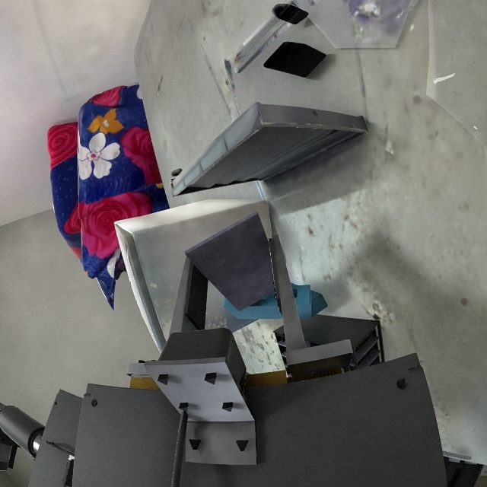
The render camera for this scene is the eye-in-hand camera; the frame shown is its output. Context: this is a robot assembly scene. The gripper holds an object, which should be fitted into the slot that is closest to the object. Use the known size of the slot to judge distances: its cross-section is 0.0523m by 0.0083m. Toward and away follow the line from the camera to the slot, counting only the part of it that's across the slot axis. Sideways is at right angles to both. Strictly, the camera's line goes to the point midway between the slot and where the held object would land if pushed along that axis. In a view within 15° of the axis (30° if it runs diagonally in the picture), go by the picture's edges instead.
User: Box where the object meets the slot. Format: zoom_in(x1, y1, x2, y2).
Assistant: zoom_in(180, 210, 300, 330)
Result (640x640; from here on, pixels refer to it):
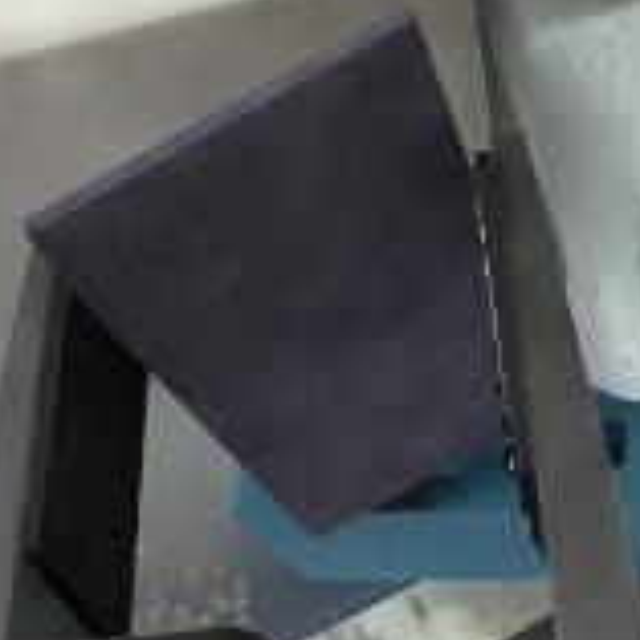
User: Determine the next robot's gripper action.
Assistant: Turn the object 30° clockwise, as seen from its tail end. Shift the object 0.81 cm to the right. Then slide it straight in.
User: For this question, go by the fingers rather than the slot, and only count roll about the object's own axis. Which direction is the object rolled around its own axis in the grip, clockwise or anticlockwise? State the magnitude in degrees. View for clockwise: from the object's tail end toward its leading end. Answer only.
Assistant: 21° anticlockwise
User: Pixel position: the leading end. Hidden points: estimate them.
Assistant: [431, 470]
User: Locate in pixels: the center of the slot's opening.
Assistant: [473, 449]
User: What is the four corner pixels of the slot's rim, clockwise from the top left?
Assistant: [328, 431], [626, 420], [626, 467], [324, 475]
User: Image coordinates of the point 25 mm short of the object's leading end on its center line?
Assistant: [397, 417]
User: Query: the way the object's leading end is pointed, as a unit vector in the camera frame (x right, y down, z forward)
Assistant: [0.26, 0.52, 0.81]
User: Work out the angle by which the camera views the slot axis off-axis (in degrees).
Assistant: 22
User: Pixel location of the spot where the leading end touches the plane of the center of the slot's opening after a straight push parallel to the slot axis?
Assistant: [432, 473]
